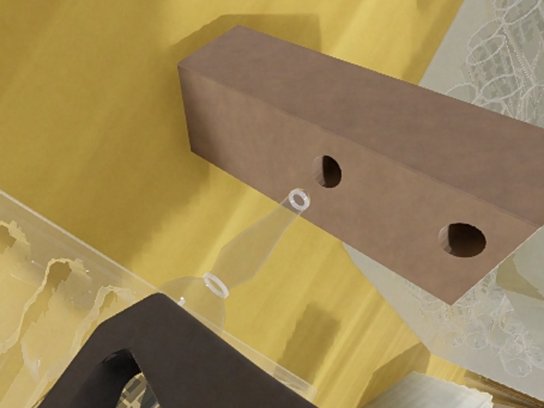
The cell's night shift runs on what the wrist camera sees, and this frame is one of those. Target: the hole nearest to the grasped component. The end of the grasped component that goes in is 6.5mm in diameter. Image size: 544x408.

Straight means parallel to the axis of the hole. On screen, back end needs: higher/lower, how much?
Higher, 4°
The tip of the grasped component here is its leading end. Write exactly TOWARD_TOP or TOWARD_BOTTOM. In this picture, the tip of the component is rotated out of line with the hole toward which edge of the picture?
TOWARD_TOP
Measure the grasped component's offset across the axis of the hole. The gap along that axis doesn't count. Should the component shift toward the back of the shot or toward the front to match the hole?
Toward the back
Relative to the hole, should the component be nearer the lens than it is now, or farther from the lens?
Farther
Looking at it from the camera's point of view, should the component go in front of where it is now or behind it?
behind
